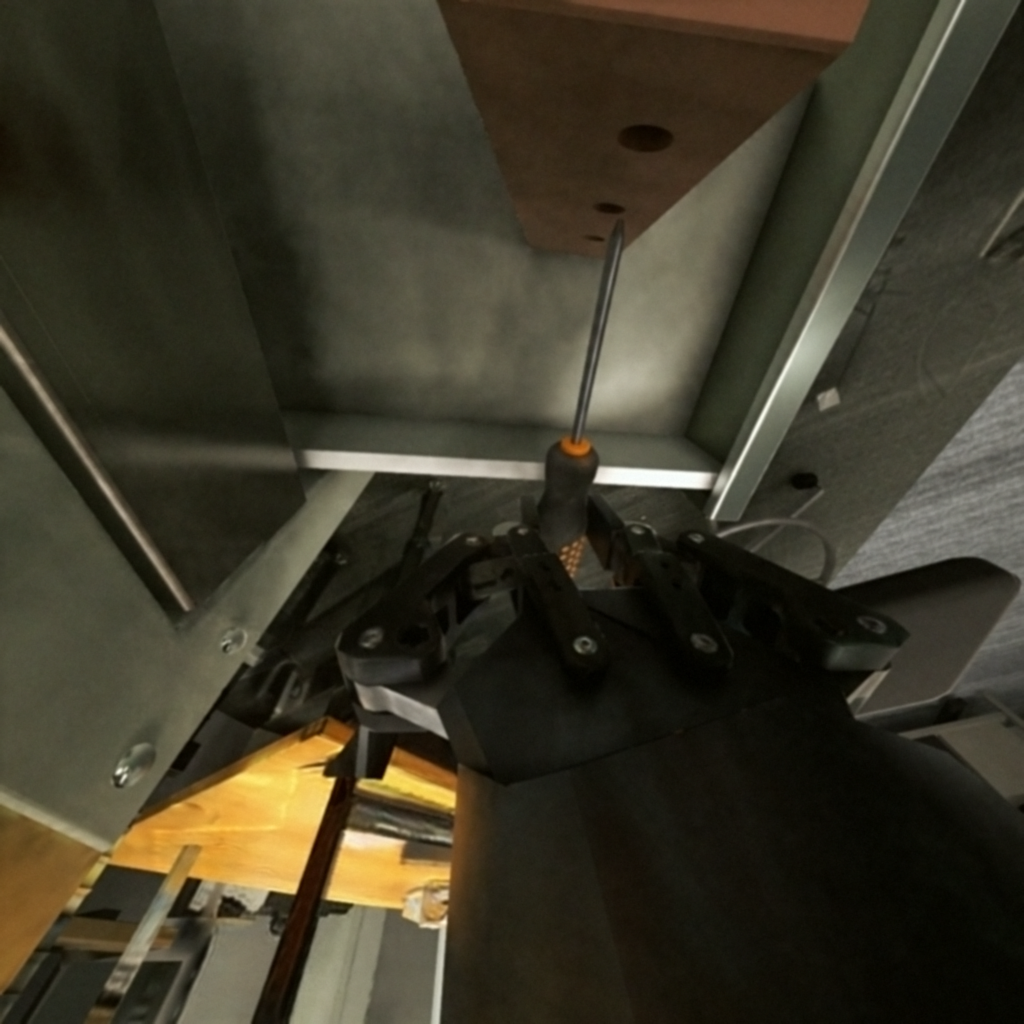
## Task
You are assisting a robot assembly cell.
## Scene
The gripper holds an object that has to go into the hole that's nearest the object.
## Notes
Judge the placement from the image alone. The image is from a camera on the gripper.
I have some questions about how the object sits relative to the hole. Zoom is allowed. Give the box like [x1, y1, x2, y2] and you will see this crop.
[560, 190, 720, 350]
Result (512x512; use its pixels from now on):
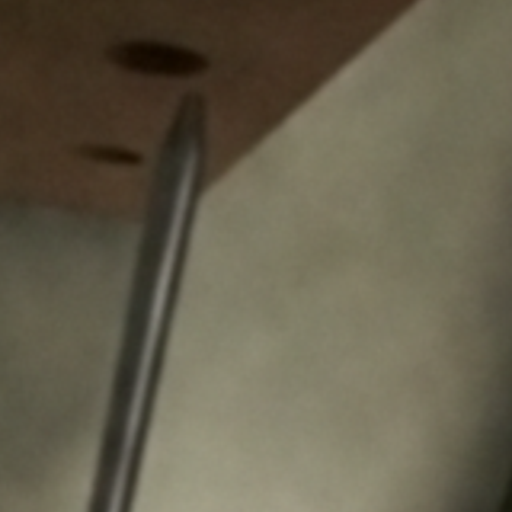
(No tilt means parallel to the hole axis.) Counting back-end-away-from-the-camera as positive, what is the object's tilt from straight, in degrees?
11 degrees
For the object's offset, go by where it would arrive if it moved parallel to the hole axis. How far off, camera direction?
3 mm too close to the camera.
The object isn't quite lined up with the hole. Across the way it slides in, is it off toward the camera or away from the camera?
toward
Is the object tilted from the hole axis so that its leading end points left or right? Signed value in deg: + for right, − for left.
-3
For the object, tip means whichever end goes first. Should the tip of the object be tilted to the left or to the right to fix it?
The tip should be tilted to the right.
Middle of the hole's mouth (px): [155, 59]
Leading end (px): [194, 92]
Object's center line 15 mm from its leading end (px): [151, 303]
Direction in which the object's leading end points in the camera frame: [0.05, -0.73, -0.68]
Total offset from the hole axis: 5 mm
